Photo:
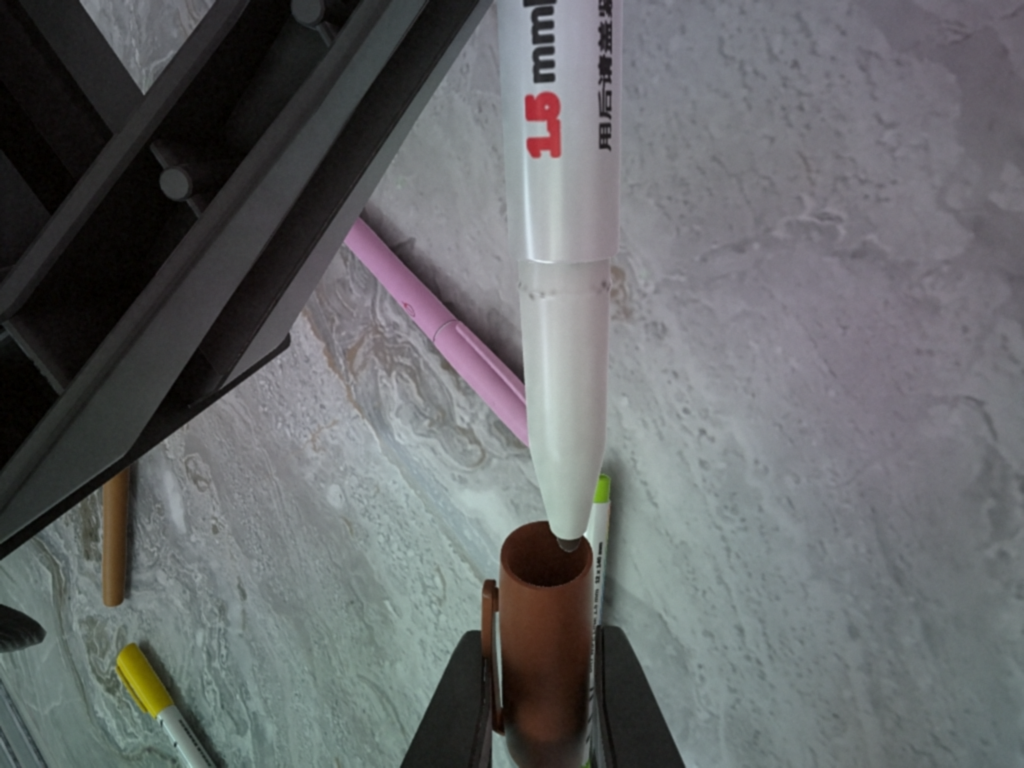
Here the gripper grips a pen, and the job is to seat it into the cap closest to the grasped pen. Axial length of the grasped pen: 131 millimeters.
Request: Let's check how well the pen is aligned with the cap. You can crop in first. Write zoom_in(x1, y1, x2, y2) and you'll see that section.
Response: zoom_in(410, 238, 940, 768)
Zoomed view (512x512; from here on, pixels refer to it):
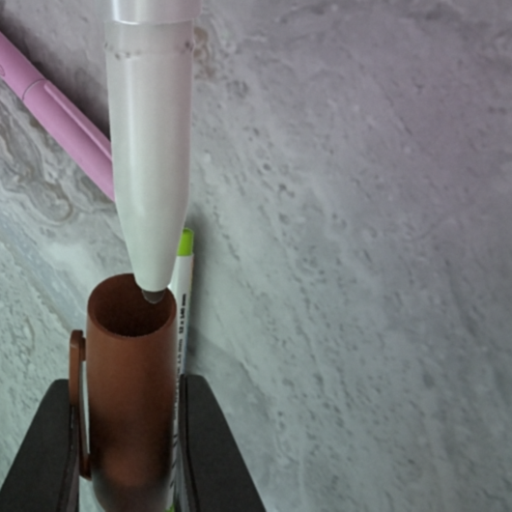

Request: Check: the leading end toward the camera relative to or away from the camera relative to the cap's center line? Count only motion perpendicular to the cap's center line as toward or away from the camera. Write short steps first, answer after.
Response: Leading end at (153, 301), cap at (131, 304)
Gap along the axis ≈ 4.9 mm
Pushed straight in, it lands at (152, 331)
Its miss has a component of 25.6 px toward the camera
Scale that way ≈ 6.63 px/mm
Offset = 25.6 / 6.63 = 3.9 mm
So: toward

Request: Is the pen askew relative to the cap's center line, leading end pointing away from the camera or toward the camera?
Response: toward

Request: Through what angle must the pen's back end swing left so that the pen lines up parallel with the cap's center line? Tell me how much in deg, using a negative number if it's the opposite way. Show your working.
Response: Leading end at (153, 301)
30 mm back along its center line: (148, 31)
If it were straight, that would be at (161, 57)
The difference has a component of 12.9 px left
At about 11.09 px/mm, that's 12.9 / 11.09 = 1.2 mm
Its back end leans asin(1.2 / 30) = 2° that way, so its leading end points right
So: -2
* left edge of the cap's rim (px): (92, 303)
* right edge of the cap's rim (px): (171, 306)
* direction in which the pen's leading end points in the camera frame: [0.05, 0.94, 0.34]
